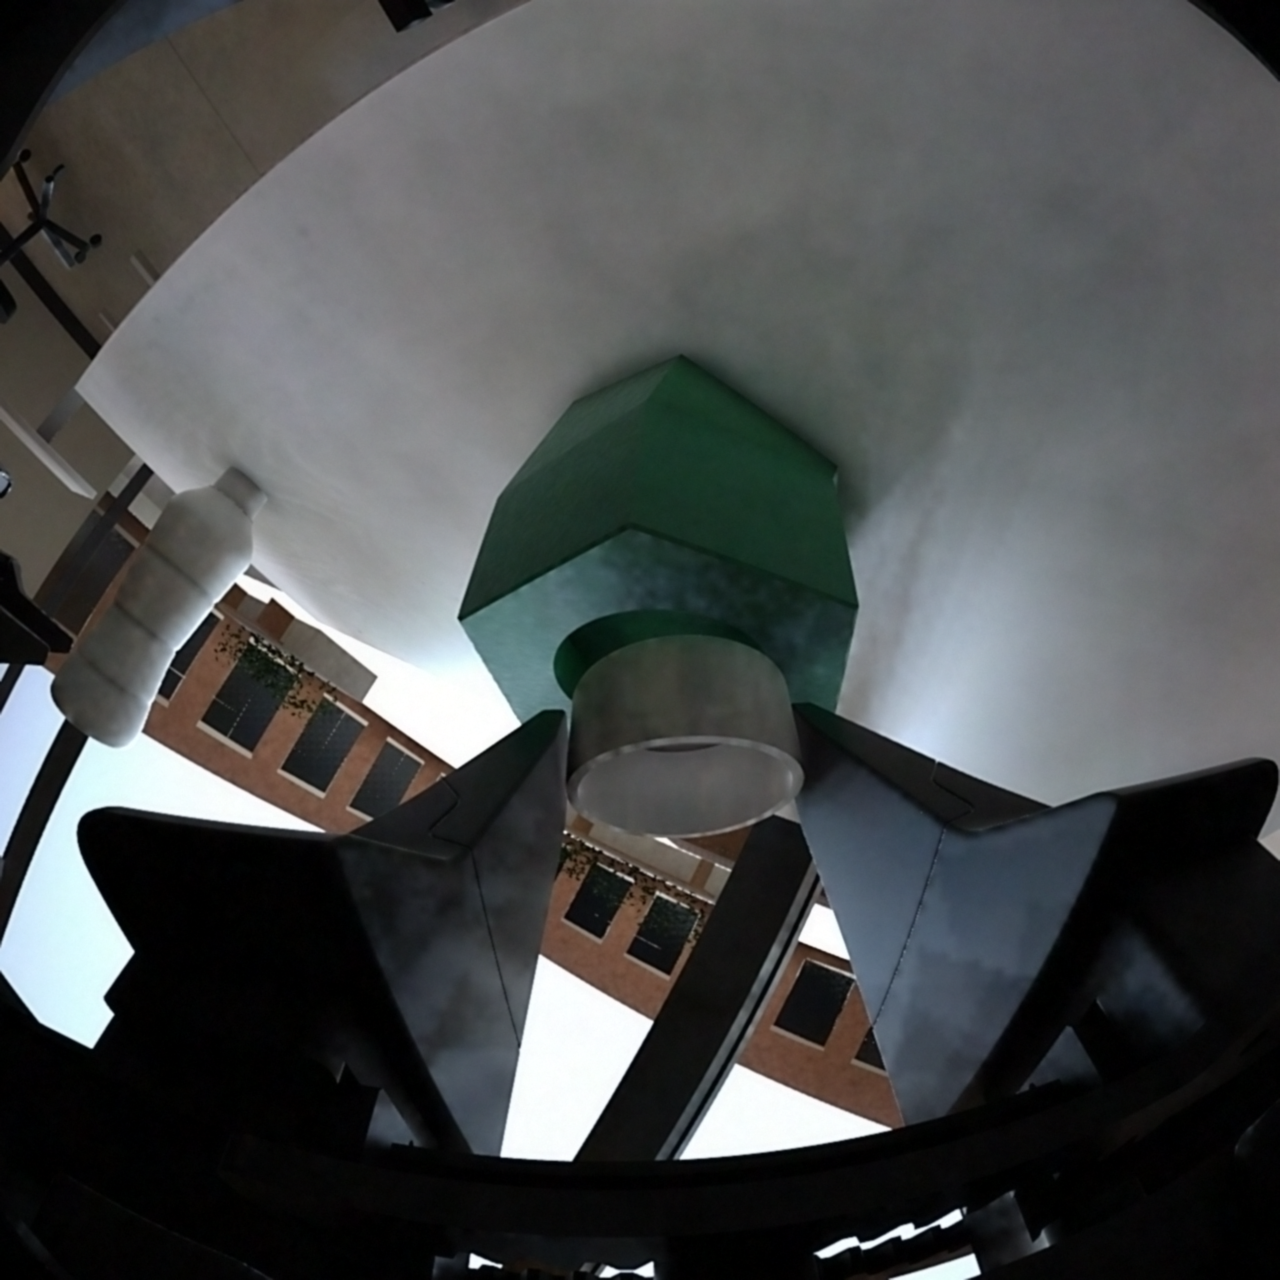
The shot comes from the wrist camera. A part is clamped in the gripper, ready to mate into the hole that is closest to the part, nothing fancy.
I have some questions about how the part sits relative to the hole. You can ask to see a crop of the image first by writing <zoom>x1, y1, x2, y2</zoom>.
<zoom>480, 510, 890, 920</zoom>
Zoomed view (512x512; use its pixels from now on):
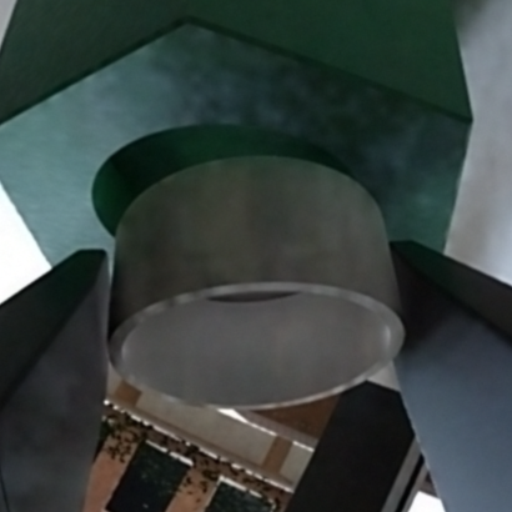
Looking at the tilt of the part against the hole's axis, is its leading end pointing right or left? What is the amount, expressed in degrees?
5° left
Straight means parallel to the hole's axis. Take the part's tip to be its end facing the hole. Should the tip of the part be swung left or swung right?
It should be swung right.
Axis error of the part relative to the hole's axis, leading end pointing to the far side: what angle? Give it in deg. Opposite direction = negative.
2
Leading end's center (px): x=250, y=232
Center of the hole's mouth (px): x=227, y=212
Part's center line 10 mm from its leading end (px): x=253, y=294
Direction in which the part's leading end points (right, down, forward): [-0.01, -0.78, 0.62]
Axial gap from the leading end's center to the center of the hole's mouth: 4 mm
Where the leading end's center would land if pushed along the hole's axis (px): x=251, y=210
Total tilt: 6°
